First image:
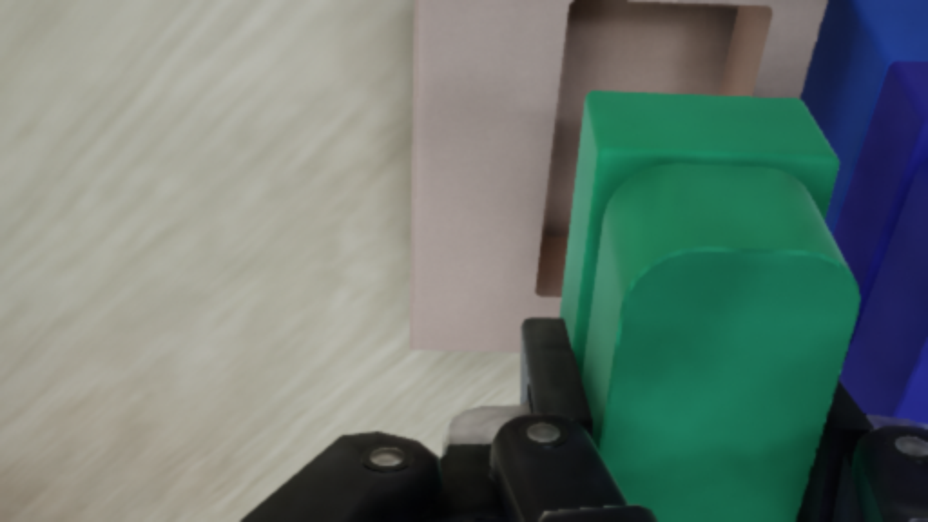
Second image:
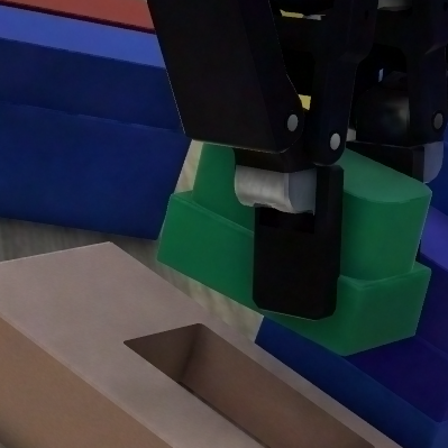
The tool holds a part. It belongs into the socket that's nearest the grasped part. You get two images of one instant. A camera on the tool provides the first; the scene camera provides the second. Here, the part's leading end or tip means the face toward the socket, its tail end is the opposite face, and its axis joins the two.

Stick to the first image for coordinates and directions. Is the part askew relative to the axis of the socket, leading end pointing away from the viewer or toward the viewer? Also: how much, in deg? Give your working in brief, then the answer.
If it were straight, the part would be seen about 43° from end-on
It's seen about 36° from end-on
Its tail end leans 43 - 36 = 7° toward the viewer, so its leading end points away from the viewer
So: Away, 7°

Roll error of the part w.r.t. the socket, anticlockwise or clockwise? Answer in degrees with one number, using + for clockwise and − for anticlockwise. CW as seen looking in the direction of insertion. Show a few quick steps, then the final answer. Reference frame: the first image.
Across its leading end, its midline runs from [563, 272] to [763, 280]
Matched to the socket, that would run from [563, 272] to [763, 279]
So it's rolled about 0°
So: 0

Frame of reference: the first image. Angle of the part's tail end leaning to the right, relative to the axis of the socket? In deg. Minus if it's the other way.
+1
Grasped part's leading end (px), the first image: [663, 276]
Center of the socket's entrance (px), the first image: [642, 166]
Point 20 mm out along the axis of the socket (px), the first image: [657, 237]
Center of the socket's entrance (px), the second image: [248, 394]
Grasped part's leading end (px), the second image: [284, 297]
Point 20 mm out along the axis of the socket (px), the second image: [273, 329]
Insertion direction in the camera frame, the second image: [-0.31, 0.87, 0.39]
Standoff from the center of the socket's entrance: 29.6 mm
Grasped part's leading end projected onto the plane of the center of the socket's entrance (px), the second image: [247, 395]
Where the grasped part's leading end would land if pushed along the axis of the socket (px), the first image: [639, 166]

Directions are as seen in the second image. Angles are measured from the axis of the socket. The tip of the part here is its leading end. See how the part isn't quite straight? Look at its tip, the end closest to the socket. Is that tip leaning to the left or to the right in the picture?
Right

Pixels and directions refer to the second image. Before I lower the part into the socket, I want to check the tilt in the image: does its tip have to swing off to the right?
No
